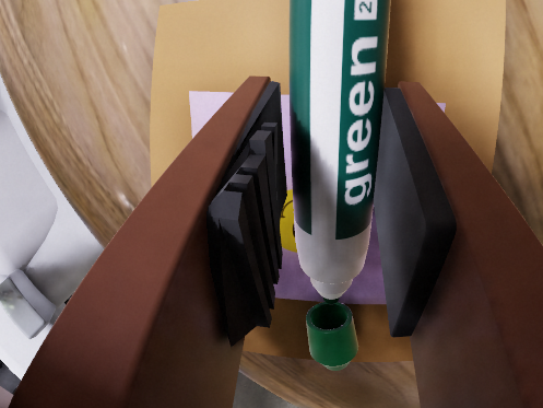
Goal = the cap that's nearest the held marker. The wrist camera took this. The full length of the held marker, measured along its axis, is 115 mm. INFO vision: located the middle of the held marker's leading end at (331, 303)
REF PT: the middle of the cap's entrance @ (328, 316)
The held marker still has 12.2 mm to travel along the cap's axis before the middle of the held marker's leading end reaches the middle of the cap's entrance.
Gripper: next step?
Tilt the held marker's back end 5° left and 12° to the far side, pivoting on its leading end. Shift the held marker 5.8 mm to the far side. Then guide it straight in.

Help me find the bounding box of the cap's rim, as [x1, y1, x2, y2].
[310, 303, 347, 329]

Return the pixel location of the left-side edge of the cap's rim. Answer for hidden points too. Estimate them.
(310, 317)

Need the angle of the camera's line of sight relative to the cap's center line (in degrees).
43°

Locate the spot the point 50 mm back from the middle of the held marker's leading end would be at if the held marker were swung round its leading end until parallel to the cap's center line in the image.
(312, 149)

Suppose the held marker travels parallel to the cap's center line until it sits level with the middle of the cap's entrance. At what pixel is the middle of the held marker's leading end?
(334, 327)

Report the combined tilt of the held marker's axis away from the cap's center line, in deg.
13°
